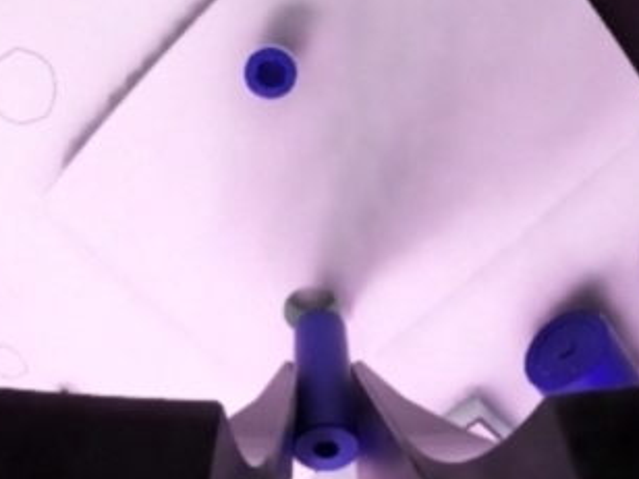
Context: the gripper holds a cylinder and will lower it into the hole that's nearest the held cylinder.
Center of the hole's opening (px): (312,311)
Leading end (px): (320,331)
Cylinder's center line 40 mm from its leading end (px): (325,423)
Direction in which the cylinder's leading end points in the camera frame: [0.00, -0.41, 0.91]
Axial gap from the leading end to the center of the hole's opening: 6.4 mm
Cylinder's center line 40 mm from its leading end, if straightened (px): (324,422)
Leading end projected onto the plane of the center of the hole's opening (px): (319,319)

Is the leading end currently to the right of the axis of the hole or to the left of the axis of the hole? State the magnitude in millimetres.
Right, 2.2 mm

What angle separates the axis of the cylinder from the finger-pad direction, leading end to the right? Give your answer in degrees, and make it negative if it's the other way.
0.0

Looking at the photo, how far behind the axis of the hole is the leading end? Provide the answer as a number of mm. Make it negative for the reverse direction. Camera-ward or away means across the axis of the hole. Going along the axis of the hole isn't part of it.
+3.1

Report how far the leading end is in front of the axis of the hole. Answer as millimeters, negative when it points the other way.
-3.1
